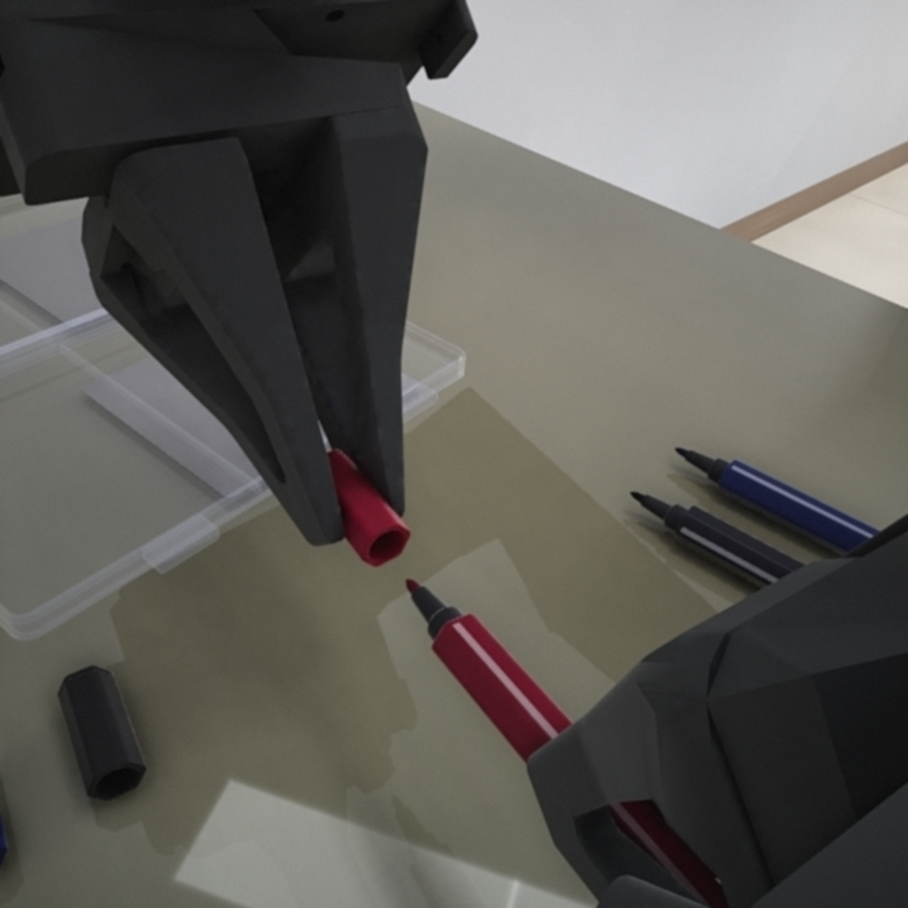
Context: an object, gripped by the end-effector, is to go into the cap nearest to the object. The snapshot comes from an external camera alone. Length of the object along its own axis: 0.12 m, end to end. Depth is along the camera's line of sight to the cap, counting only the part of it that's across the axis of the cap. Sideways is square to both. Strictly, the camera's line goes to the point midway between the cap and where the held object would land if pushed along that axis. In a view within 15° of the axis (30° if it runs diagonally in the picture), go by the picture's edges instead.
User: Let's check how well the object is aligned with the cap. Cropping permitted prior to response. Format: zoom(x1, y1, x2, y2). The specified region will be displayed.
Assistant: zoom(320, 470, 570, 720)
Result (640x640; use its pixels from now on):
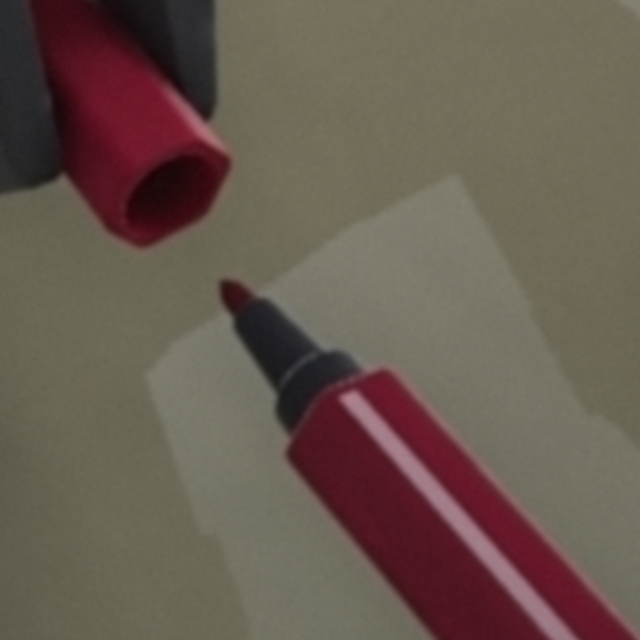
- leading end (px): [221, 280]
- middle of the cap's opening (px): [170, 195]
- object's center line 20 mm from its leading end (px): [366, 447]
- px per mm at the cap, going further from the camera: 7.4
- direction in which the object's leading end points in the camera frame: [-0.55, -0.49, 0.67]
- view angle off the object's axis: 51°
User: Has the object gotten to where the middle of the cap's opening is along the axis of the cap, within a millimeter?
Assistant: no
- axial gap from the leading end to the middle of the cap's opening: 7.6 mm
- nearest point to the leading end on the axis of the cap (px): [220, 259]
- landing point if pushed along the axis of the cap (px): [171, 216]
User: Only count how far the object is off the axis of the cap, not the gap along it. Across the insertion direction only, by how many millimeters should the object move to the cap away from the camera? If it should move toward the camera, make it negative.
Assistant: -2.3 mm
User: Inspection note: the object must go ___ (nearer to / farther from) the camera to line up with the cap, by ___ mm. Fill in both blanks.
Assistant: Nearer to, 2.3 mm
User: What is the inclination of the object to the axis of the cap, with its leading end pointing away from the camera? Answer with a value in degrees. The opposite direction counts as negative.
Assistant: 6
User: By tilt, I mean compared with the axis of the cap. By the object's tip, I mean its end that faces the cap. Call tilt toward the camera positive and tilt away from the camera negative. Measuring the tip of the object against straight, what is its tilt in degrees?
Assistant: -6°
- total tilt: 6°
